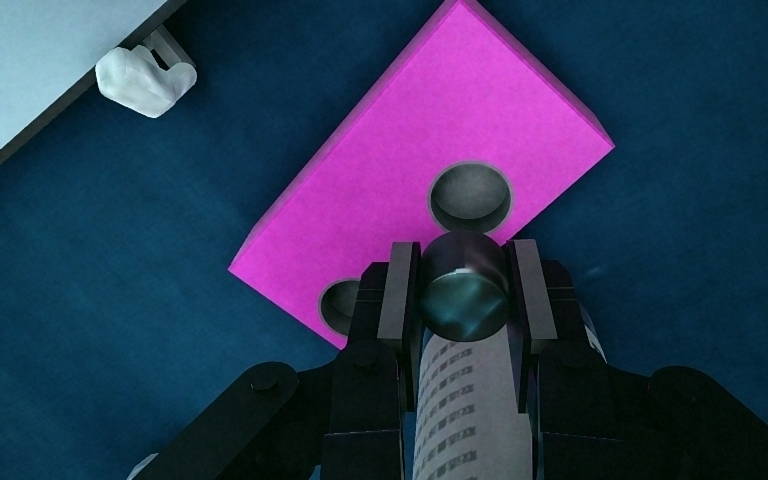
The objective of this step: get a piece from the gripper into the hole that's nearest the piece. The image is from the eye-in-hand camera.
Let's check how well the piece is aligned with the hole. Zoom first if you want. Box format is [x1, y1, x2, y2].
[300, 80, 560, 340]
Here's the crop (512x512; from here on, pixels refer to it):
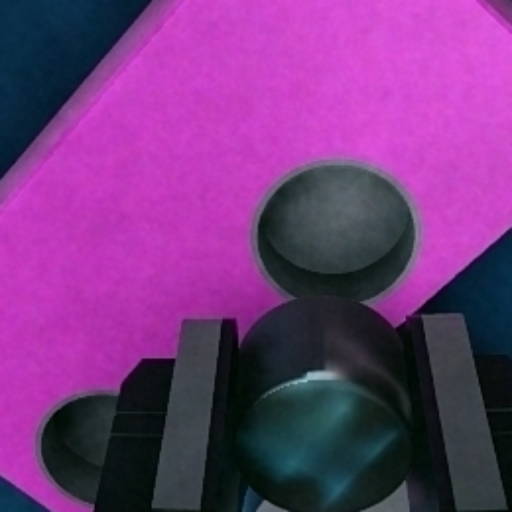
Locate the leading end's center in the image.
(321, 365)
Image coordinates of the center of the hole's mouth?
(335, 237)
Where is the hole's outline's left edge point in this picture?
(257, 241)
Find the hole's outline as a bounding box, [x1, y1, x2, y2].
[257, 165, 415, 306]
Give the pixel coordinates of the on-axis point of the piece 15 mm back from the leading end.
(323, 436)
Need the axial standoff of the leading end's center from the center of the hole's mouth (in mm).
24 mm
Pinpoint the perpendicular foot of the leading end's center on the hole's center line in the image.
(339, 317)
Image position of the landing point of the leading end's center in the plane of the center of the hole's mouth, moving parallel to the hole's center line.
(318, 281)
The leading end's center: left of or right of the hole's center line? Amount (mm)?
Left, 3 mm
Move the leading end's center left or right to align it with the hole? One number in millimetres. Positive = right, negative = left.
3
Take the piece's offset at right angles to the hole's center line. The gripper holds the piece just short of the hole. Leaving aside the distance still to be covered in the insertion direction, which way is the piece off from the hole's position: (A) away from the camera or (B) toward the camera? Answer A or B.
A
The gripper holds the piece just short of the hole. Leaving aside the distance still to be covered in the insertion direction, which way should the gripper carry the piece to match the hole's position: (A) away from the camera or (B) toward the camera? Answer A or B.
B
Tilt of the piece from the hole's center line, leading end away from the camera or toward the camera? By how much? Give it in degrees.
Toward, 4 degrees
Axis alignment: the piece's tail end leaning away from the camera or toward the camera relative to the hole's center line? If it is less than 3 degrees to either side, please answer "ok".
Away
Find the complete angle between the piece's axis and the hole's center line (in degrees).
4 degrees
